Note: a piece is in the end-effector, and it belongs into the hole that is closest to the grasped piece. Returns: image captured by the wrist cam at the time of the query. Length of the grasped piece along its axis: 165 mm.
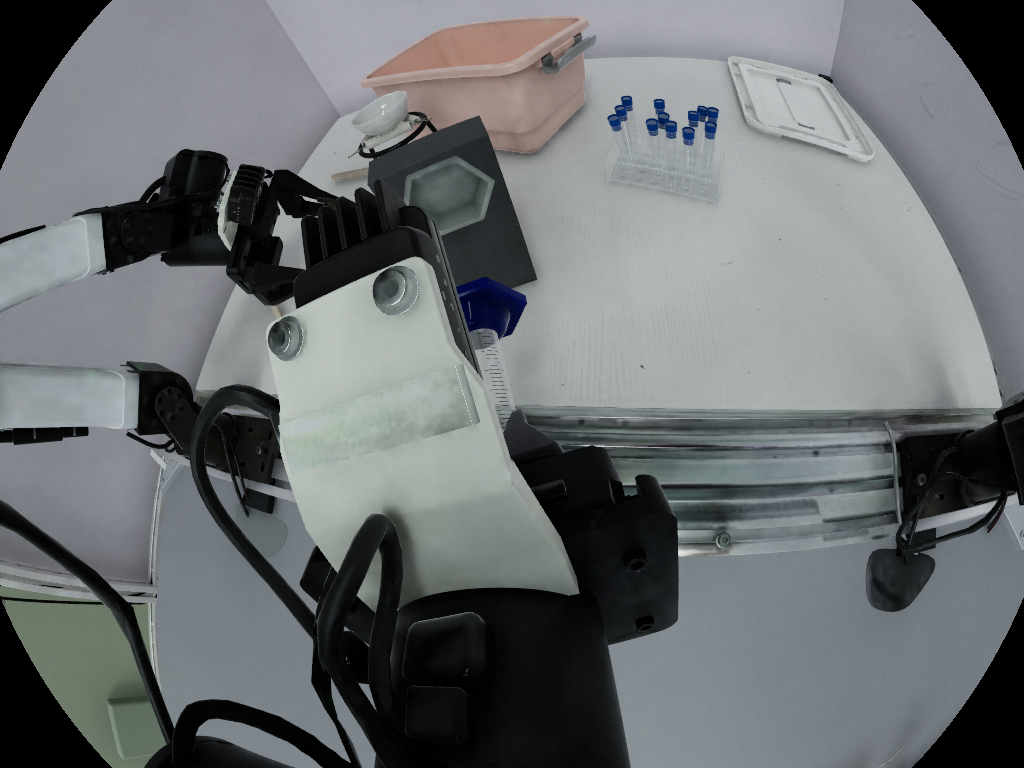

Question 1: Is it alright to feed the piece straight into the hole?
Yes. It's lined up and straight, so guide it straight in.
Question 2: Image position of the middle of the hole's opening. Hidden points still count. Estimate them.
[447, 198]
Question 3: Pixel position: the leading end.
[474, 312]
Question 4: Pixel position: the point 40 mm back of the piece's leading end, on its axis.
[487, 377]
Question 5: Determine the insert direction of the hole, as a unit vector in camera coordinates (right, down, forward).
[-0.23, -0.88, 0.42]
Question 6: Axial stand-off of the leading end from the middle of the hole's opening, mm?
109 mm
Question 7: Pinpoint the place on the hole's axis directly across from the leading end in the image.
[473, 313]
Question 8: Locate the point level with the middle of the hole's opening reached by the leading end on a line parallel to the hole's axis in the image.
[448, 198]
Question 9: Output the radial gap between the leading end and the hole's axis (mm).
1 mm
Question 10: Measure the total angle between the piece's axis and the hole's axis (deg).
2°
